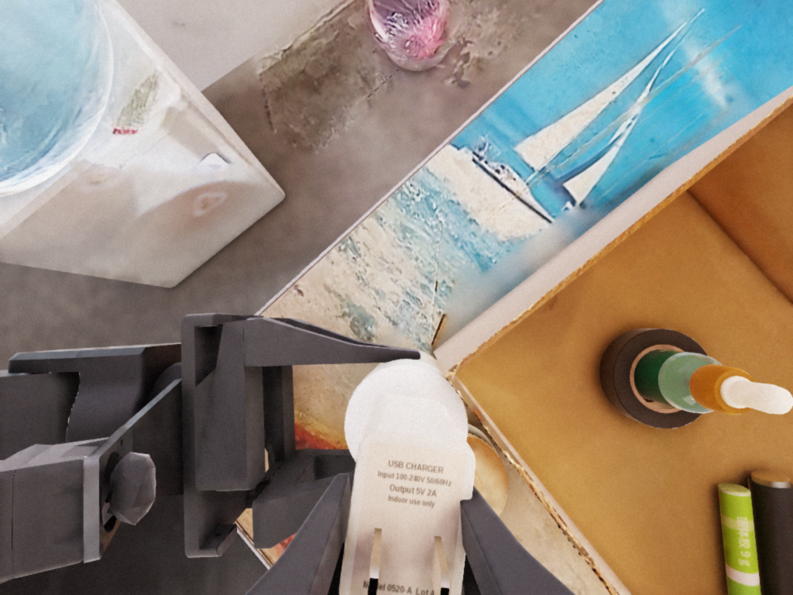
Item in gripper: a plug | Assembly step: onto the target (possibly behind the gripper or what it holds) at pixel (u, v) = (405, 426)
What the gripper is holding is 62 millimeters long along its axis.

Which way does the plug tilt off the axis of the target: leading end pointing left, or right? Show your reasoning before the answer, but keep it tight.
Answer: Leading end at (402, 454)
50 mm back along its center line: (408, 533)
If it were straight, that would be at (395, 534)
The difference has a component of 13.6 px right
At about 4.8 px/mm, that's 13.6 / 4.8 = 2.8 mm
Its tail end leans asin(2.8 / 50) = 3° that way, so its leading end points left
Answer: Left
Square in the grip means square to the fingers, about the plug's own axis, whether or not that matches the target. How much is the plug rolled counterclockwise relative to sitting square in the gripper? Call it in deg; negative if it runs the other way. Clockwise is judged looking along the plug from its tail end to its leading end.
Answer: -9
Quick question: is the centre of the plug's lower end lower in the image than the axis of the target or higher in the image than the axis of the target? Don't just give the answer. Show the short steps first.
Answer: Leading end at (402, 454), target at (405, 426)
Gap along the axis ≈ 27.3 mm
Pushed straight on, it lands at (404, 432)
Its miss has a component of 5.8 px toward the bottom of the picture
Scale that way ≈ 2.51 px/mm
Offset = 5.8 / 2.51 = 2.3 mm
Answer: Lower
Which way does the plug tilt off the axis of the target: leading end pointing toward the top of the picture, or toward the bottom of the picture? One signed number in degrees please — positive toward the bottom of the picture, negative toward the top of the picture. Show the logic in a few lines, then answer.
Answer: Leading end at (402, 454)
50 mm back along its center line: (408, 533)
If it were straight, that would be at (395, 534)
The difference has a component of 1.3 px toward the top of the picture
At about 5.0 px/mm, that's 1.3 / 5.0 = 0.3 mm
Its tail end leans asin(0.3 / 50) = 0° that way
Answer: 0
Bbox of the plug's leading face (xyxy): [356, 390, 448, 519]
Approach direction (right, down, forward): [0.05, 0.07, 1.00]
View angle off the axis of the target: 14°
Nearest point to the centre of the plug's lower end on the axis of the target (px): (403, 447)
